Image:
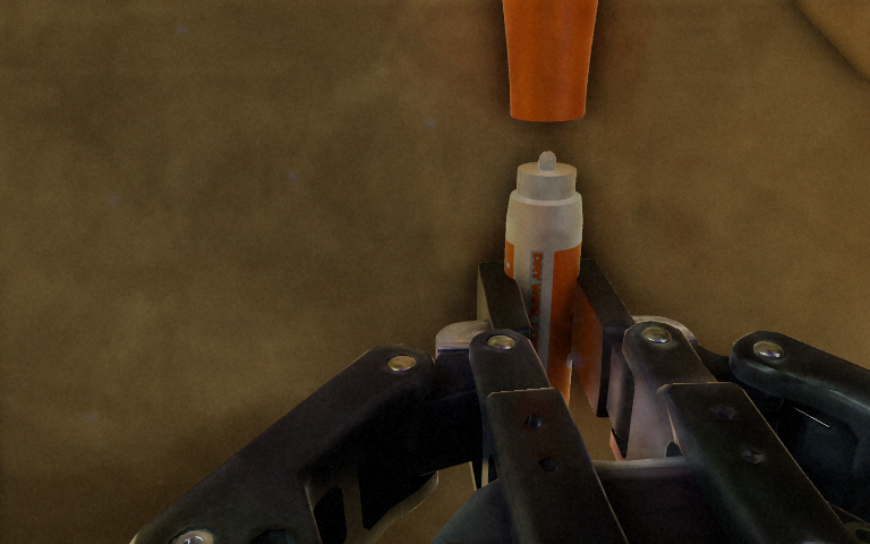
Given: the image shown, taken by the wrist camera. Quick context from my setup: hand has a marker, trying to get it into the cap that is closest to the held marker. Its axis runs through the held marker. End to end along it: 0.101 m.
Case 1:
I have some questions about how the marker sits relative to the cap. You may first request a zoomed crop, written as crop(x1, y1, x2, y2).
crop(340, 0, 660, 320)
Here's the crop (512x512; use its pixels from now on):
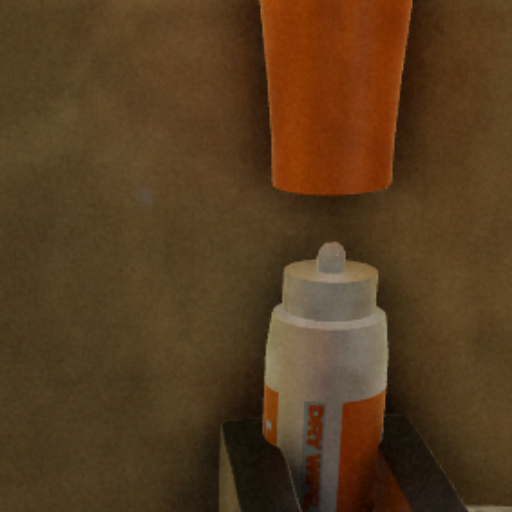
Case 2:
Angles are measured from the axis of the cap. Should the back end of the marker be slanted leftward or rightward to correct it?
It should be slanted rightward.
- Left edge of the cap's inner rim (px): (278,183)
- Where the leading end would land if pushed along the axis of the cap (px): (333,180)
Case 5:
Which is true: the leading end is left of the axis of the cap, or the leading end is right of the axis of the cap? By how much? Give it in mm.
0 mm
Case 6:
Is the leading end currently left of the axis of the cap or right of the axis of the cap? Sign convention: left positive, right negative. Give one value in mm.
0
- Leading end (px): (332,242)
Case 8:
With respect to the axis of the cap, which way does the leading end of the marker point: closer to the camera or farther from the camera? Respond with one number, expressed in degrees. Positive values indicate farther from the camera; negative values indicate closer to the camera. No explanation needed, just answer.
+1
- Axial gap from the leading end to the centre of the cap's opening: 8 mm
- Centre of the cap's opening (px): (331,182)
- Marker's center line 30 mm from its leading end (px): (321,445)
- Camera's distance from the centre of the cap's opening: 15.0 cm
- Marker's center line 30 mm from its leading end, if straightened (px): (327,444)
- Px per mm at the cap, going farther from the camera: 1.5
